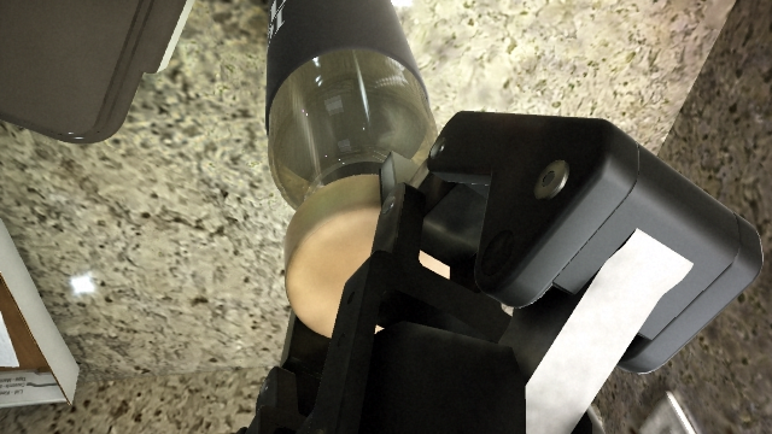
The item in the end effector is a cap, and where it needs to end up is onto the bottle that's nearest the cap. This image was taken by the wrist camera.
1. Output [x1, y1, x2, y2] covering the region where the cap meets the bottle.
[220, 70, 510, 360]
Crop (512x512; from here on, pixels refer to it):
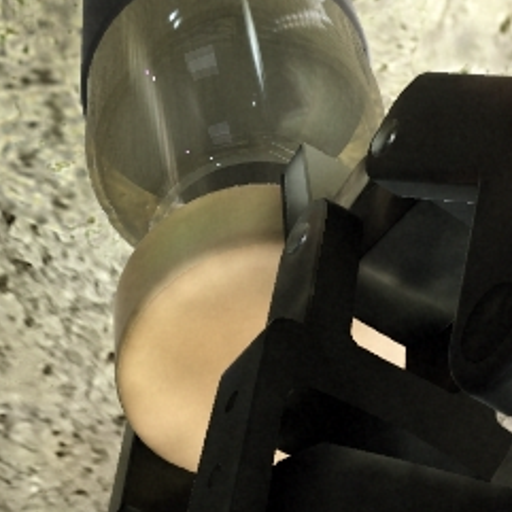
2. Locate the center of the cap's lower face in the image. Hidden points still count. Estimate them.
(251, 303)
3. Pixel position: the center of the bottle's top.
(252, 237)
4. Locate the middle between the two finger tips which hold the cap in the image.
(260, 298)
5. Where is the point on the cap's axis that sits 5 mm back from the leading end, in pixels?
(255, 319)
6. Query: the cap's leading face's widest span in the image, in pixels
272 px
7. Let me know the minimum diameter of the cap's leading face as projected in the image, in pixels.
225 px
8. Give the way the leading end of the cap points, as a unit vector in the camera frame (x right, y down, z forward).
[-0.19, -0.50, 0.84]
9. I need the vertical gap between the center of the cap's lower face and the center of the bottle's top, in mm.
19 mm
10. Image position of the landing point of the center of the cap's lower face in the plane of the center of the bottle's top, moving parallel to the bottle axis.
(239, 235)
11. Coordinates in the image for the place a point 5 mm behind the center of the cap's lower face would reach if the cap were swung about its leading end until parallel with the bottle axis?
(254, 323)
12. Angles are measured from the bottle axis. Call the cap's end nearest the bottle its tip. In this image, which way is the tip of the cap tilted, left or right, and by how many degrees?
Left, 3.7 degrees
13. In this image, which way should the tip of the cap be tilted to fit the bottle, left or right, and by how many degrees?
Right, 3.7 degrees
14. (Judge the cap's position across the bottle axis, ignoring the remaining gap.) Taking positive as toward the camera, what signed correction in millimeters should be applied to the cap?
-1 mm
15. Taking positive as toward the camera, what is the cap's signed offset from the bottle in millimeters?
+1 mm
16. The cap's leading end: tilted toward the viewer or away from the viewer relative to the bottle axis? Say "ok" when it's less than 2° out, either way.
Away
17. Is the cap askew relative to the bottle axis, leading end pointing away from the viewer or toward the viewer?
Away
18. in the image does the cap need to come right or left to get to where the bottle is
right
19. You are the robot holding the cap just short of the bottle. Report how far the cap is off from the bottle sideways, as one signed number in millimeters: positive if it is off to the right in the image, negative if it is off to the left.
-2 mm
